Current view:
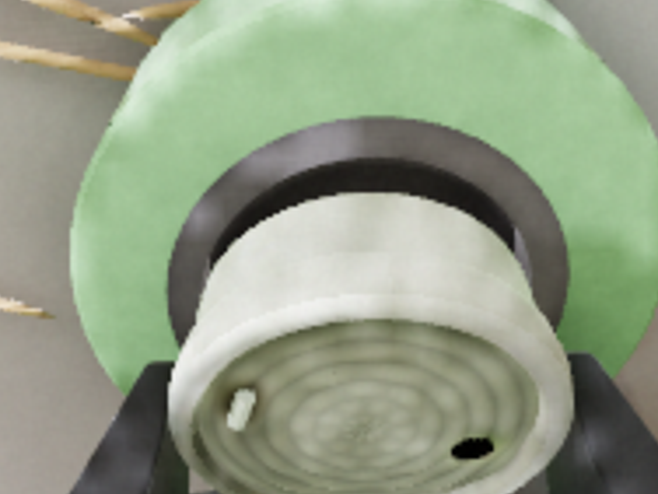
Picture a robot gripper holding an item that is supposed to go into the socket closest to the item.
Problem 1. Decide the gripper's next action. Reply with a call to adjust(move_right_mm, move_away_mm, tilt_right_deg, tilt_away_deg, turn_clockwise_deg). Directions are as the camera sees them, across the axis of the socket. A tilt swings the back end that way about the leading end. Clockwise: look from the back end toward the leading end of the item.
adjust(0.5, 4.5, 1, -8, 0)
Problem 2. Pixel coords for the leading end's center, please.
(361, 327)
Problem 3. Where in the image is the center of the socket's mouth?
(364, 313)
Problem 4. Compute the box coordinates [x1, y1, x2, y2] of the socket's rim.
[201, 157, 530, 426]
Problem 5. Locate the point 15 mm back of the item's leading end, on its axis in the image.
(365, 410)
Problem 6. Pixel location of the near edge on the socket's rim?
(351, 158)
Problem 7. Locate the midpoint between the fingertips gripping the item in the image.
(357, 374)
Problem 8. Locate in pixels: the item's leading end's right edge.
(527, 315)
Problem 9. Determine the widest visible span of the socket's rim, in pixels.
332
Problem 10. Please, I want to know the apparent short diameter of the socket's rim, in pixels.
267
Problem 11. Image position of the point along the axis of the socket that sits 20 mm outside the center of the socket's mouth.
(371, 401)
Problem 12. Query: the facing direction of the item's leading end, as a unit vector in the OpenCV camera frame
[0.03, -0.79, 0.61]
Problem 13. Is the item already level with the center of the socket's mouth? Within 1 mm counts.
No
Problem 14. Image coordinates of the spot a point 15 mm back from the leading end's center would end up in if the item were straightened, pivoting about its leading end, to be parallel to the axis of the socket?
(367, 399)
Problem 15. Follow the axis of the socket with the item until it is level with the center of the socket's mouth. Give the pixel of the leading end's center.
(358, 290)
